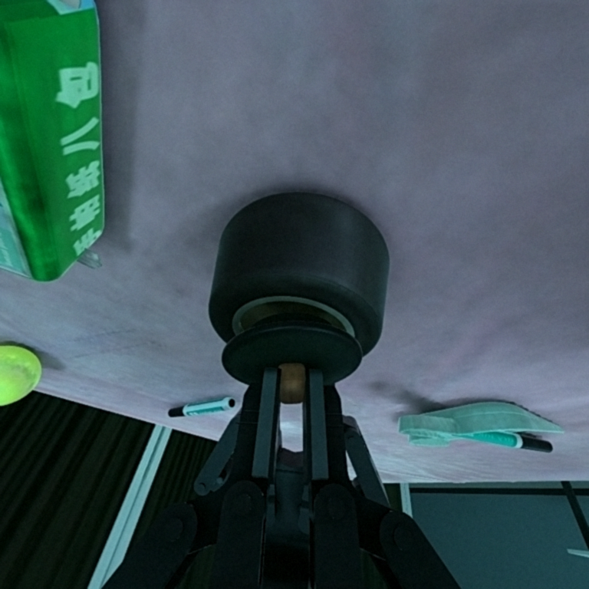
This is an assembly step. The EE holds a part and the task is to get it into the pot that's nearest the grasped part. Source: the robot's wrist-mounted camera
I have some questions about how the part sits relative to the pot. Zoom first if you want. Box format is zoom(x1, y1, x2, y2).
zoom(150, 220, 400, 470)
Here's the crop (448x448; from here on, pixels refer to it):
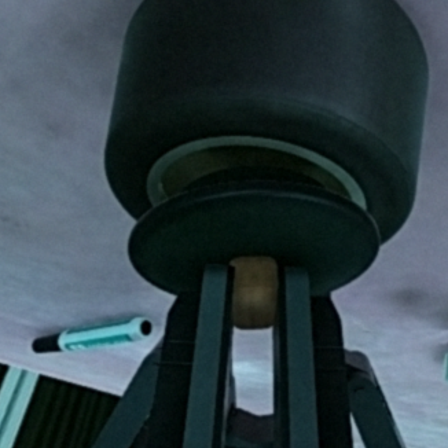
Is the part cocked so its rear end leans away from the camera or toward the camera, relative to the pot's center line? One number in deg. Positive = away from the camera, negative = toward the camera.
-1
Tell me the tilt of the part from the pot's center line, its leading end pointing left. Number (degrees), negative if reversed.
9
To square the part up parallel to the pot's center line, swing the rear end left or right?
left
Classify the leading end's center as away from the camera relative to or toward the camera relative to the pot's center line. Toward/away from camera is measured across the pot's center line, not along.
toward
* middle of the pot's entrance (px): (254, 206)
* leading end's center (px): (253, 212)
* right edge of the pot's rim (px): (351, 221)
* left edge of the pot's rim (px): (157, 192)
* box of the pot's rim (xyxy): [158, 145, 353, 252]
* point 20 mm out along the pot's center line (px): (244, 275)
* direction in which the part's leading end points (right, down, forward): [-0.03, -0.77, 0.64]
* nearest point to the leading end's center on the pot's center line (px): (251, 224)
